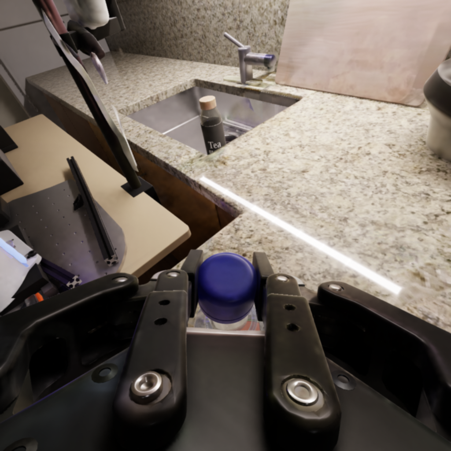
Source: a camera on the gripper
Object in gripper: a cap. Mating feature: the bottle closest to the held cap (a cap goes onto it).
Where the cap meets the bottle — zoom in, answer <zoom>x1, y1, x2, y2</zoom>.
<zoom>180, 240, 290, 350</zoom>
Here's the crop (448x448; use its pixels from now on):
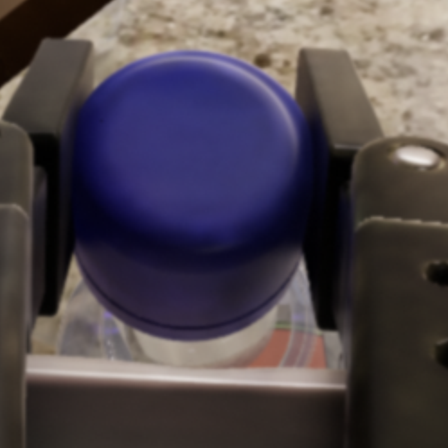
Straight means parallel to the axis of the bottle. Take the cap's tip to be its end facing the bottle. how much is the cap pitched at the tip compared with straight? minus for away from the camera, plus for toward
-3°
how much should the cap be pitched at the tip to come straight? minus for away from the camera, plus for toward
+3°
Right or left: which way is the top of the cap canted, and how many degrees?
Right, 9 degrees
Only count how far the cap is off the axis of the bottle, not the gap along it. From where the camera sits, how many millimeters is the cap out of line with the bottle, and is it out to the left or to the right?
1 mm, to the right
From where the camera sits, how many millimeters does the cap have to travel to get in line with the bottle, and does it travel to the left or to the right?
1 mm, to the left
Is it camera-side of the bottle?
No.
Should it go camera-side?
Yes.
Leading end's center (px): (187, 227)
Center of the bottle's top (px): (189, 259)
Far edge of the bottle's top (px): (165, 181)
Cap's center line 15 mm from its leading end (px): (190, 170)
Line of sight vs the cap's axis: 27°
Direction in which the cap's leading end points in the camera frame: [-0.02, 0.68, 0.73]
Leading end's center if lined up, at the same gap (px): (183, 242)
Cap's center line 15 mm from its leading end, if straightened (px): (170, 169)
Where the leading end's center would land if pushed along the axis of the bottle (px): (193, 244)
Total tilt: 10°
